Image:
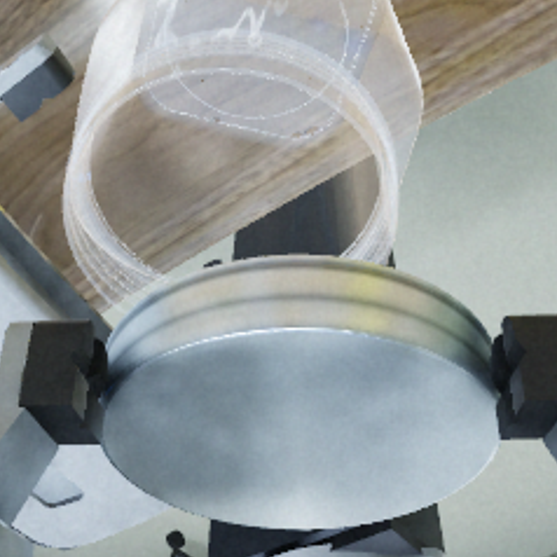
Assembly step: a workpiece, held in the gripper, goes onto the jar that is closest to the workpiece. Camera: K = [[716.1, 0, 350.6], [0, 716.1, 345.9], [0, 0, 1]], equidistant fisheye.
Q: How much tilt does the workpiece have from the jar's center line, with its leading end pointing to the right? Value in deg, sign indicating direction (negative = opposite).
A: +0.3
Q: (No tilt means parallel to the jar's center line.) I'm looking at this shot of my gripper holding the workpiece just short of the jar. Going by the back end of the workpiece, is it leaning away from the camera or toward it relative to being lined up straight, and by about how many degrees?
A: Away from the camera, 9.6°
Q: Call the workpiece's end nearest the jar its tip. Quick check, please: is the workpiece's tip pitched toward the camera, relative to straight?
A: Yes
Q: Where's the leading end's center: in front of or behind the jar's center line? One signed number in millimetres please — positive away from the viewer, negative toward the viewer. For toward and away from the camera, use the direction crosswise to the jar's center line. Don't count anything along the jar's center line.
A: +20.7
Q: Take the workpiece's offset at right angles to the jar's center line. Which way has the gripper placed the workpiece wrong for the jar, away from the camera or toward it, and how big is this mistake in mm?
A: Away from the camera, 20.7 mm.
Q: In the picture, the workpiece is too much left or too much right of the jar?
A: Too much right
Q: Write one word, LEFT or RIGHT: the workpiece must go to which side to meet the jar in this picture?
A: LEFT
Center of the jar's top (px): (228, 226)
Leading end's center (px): (300, 391)
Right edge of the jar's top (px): (397, 234)
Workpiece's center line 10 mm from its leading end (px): (300, 432)
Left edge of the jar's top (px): (62, 221)
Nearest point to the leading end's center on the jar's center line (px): (217, 314)
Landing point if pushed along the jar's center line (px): (298, 300)
